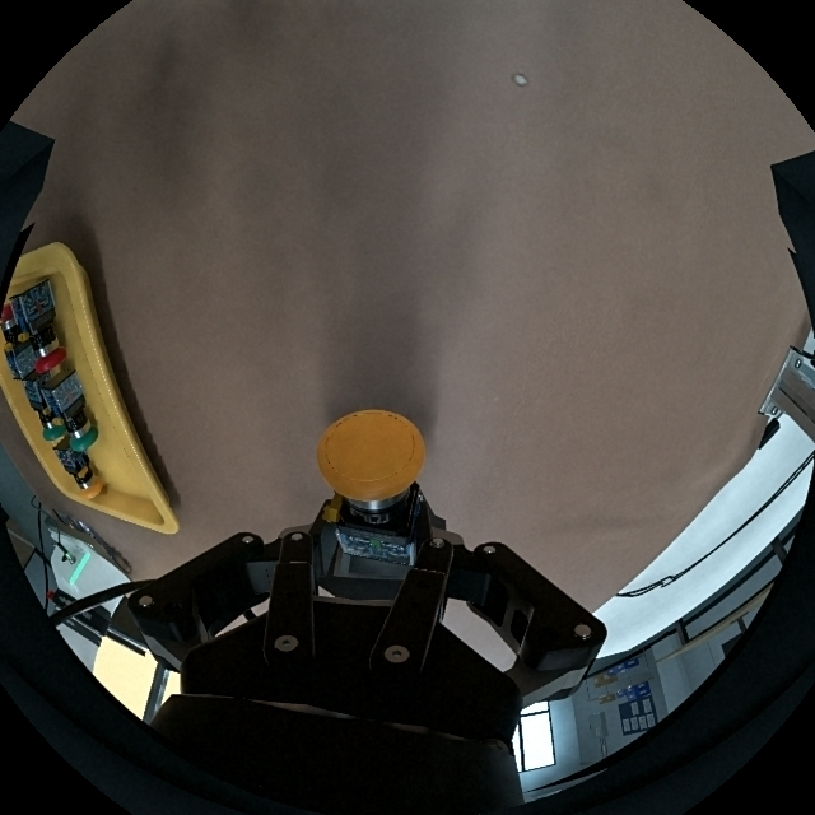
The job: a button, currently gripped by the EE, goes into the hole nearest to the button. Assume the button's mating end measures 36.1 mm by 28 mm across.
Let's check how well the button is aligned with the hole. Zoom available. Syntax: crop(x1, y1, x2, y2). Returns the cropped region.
crop(260, 360, 550, 650)
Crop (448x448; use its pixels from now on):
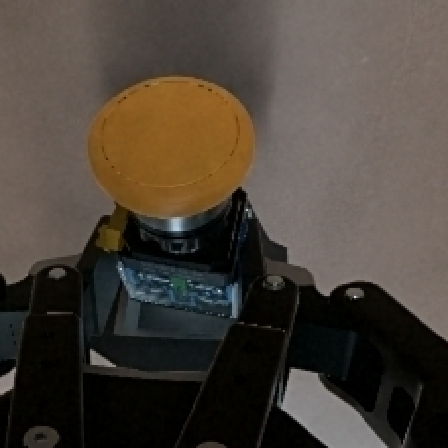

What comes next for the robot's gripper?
Swing the button's back end 8° to the far side, pivoting on its leading end. Turn it 9° counterclockwise, as seen from its back end. Move the button 3.0 mm left. Then slide it straight in.

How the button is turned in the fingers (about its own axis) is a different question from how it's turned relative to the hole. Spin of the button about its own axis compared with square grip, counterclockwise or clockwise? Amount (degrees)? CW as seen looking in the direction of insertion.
clockwise, 10°

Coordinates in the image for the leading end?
[191, 274]

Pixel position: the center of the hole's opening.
[185, 292]

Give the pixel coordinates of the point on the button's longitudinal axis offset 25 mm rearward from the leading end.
[186, 240]

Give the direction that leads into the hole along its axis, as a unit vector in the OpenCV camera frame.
[0.01, 0.82, 0.58]

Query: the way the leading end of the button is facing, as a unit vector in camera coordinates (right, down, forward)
[0.01, 0.72, 0.69]

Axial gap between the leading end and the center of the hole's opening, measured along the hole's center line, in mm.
10.8 mm

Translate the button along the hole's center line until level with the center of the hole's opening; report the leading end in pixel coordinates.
[193, 290]

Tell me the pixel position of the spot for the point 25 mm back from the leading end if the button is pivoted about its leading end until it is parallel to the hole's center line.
[186, 230]

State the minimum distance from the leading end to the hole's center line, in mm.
3.1 mm
